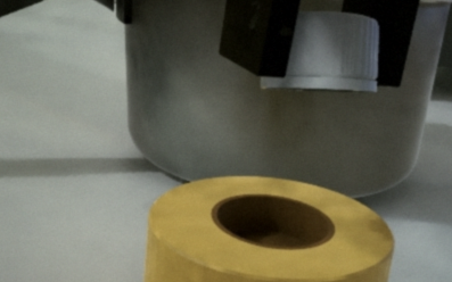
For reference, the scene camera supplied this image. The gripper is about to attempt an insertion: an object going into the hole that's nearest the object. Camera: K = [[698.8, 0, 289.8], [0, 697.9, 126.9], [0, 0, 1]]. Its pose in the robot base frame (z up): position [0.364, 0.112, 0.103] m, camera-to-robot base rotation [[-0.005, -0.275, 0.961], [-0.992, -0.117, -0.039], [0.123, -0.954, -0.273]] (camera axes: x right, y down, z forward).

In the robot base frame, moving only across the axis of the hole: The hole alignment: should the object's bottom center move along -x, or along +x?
+x
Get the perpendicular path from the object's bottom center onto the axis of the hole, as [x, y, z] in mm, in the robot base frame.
[1.6, 6.7, 0.0]
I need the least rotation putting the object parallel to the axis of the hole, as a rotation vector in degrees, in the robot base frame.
[5, -14, 0]
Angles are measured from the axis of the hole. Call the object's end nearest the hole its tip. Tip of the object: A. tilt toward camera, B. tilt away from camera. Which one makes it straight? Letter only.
B
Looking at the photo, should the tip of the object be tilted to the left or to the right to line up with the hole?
To the left.
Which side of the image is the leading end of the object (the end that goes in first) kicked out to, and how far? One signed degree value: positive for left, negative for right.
-5°
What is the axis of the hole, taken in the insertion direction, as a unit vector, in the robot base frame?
[0.00, 0.00, -1.00]
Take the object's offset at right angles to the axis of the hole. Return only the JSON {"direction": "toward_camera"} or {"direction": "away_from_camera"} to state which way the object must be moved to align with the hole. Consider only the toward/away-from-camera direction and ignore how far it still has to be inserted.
{"direction": "away_from_camera"}
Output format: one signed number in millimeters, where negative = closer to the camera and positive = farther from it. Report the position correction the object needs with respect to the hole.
1
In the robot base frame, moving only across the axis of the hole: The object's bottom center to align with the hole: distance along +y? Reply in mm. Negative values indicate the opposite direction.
+7
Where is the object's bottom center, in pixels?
[317, 89]
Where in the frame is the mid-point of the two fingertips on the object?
[307, 72]
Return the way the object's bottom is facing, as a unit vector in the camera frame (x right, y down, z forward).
[-0.04, 1.00, 0.03]
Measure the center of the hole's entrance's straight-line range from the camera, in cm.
17.9 cm
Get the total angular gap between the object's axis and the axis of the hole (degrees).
15°
